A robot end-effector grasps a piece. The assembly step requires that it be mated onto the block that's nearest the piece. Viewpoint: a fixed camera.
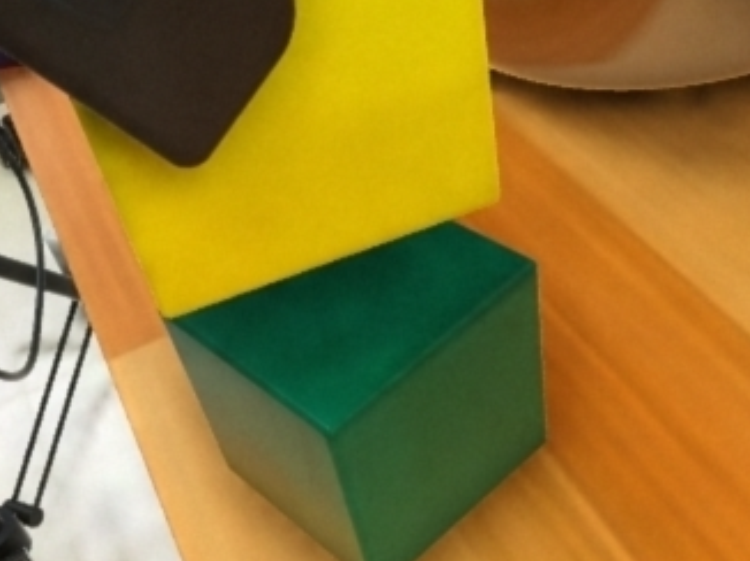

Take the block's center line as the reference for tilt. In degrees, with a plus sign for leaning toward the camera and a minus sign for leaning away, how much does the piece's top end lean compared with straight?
-2°

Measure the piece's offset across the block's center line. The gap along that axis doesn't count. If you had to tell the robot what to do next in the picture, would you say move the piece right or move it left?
I'd say move it right.

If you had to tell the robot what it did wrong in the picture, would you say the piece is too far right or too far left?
I'd say it's too far left.

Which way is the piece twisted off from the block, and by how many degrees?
Clockwise, 24°

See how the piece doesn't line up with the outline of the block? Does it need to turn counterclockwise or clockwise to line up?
counterclockwise

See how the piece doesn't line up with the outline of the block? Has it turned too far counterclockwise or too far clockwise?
clockwise

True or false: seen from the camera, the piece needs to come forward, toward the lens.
False

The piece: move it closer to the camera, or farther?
Farther

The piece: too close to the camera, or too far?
Too close
